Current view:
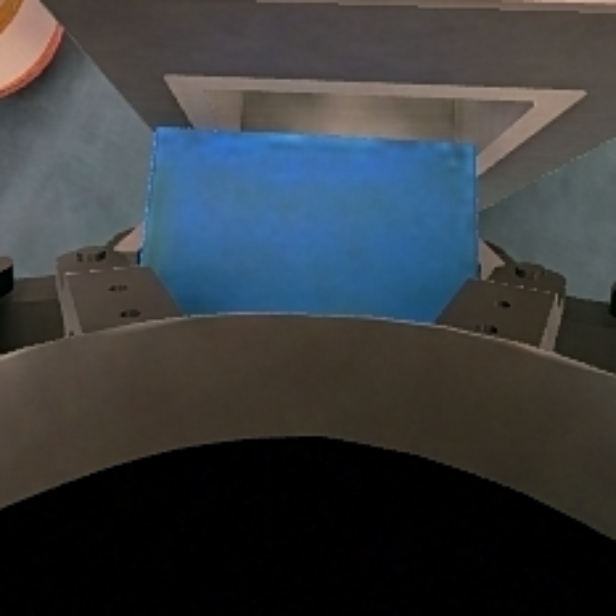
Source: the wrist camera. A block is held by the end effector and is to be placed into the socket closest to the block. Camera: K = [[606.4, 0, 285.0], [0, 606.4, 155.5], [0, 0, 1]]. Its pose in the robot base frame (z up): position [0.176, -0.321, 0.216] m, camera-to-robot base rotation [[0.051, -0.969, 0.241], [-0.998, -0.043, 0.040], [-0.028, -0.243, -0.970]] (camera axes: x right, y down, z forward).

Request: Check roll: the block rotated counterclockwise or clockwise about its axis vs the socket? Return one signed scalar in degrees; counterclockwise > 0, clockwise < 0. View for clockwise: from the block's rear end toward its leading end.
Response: -1
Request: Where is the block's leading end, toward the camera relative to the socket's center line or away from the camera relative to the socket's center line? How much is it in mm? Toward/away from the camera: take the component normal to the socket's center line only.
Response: Hard to tell from this view: somewhere between 8 mm toward and 3 mm away. I'd look again from closer, or from another side.
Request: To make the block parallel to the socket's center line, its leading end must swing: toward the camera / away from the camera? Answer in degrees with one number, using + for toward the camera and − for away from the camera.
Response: 1
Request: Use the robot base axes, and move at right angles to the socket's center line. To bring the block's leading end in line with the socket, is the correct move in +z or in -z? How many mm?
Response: Hard to tell from this view: somewhere between 7 mm -z and 3 mm +z. A closer look or another angle would help.
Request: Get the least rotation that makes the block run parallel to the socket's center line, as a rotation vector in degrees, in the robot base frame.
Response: [0, -1, 0]
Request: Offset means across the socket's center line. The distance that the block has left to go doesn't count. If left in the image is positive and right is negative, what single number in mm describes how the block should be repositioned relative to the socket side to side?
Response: -11 mm
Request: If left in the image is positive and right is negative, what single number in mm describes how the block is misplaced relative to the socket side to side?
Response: +11 mm
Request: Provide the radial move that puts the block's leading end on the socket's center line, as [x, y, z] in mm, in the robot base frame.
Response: [0.0, -10.9, -4.7]
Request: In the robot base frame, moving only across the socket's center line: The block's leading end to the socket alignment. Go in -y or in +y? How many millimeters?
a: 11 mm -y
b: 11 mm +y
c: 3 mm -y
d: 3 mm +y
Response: a
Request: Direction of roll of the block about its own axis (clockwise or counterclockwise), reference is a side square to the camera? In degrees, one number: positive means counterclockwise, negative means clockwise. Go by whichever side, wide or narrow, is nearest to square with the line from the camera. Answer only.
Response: -1
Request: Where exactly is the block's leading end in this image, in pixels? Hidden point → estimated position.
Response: (310, 172)
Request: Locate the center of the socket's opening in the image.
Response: (355, 139)
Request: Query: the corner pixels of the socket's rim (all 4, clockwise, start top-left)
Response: (203, 88), (539, 101), (456, 173), (237, 164)
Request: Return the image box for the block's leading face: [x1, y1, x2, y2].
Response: [154, 126, 477, 202]
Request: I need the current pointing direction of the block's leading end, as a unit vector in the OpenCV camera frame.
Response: [0.06, -0.96, 0.26]
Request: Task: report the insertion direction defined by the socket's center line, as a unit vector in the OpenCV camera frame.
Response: [0.05, -0.97, 0.24]
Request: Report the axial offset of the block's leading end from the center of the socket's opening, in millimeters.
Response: 10 mm
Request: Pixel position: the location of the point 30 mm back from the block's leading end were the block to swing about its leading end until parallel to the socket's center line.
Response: (305, 298)
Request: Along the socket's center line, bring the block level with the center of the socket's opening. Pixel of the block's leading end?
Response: (312, 132)
